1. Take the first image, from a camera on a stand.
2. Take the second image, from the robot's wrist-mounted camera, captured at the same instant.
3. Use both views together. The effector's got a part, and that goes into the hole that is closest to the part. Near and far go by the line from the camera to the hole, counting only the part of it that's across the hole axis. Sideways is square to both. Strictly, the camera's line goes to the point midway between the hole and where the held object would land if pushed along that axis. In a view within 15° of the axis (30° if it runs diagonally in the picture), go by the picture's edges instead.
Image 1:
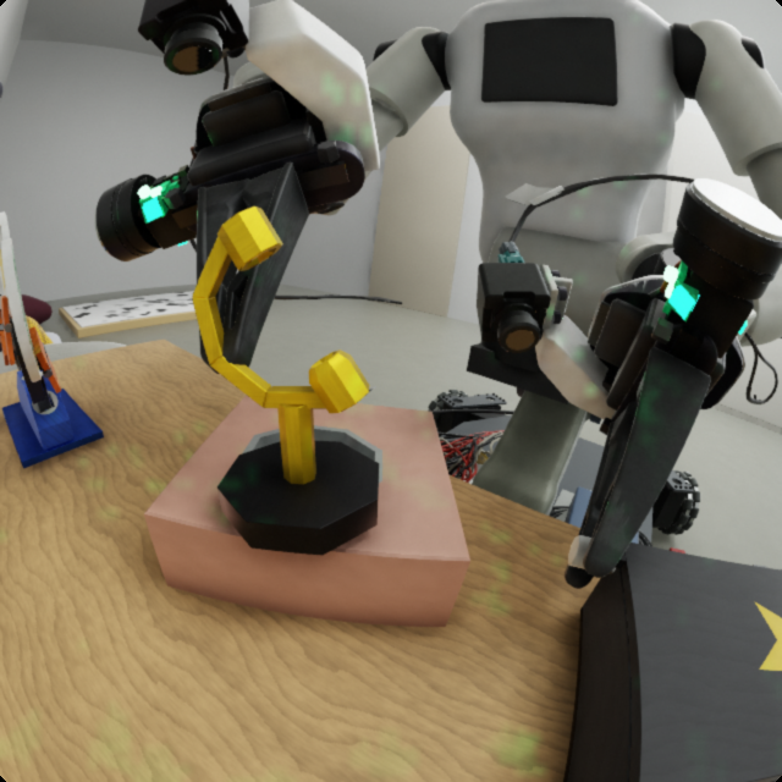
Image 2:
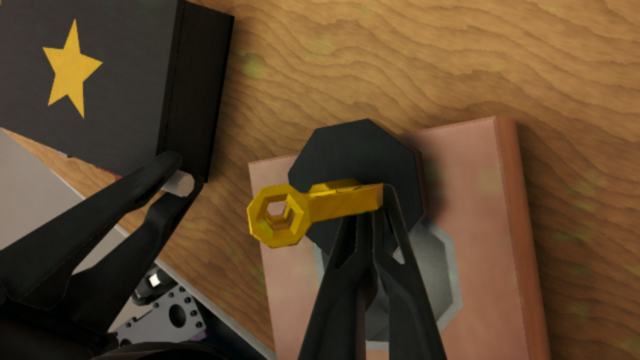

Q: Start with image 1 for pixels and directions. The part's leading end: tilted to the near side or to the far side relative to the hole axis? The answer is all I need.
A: Near side
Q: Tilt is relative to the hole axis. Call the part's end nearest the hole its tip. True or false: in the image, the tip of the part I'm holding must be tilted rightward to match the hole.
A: False
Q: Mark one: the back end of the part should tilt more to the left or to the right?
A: right
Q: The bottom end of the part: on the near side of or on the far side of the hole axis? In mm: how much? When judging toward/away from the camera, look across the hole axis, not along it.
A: 30.5 mm to the near side
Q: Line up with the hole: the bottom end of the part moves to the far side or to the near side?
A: Far side
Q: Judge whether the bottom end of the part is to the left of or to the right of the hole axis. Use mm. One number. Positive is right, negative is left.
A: -3.0
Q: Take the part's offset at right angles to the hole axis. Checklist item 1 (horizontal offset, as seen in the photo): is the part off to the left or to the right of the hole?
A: Left
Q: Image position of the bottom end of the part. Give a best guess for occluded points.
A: x=302, y=502
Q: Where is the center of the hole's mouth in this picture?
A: x=312, y=457
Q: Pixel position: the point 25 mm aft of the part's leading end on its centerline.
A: x=296, y=429
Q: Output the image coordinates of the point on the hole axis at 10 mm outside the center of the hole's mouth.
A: x=313, y=433
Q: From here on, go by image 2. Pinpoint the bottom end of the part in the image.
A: x=361, y=189
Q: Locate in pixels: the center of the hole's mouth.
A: x=382, y=275
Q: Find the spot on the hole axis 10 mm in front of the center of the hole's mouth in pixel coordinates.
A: x=370, y=281
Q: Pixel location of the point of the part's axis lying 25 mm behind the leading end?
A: x=332, y=196
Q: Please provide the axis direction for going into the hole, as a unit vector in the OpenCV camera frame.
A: [0.51, -0.07, 0.86]
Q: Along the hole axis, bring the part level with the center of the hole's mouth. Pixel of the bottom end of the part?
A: x=364, y=189
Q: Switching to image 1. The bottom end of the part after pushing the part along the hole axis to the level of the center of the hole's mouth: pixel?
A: x=302, y=507
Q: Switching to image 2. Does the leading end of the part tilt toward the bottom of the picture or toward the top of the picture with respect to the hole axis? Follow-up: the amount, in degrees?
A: 2° up
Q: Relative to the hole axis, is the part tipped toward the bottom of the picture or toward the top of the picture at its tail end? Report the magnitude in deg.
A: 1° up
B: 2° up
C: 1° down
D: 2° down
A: D
